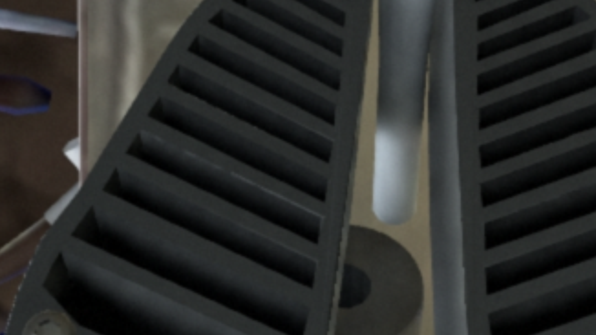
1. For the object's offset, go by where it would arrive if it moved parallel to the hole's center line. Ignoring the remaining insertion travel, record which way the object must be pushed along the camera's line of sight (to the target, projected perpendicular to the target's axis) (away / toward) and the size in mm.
Toward, 8.4 mm
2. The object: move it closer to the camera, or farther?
Closer
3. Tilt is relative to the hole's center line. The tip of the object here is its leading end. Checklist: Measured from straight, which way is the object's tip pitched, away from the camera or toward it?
The tip is pitched 4° away from the camera.
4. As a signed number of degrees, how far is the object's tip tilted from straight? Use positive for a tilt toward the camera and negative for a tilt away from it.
-4°
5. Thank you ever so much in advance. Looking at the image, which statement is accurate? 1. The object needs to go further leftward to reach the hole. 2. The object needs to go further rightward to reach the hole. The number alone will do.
1
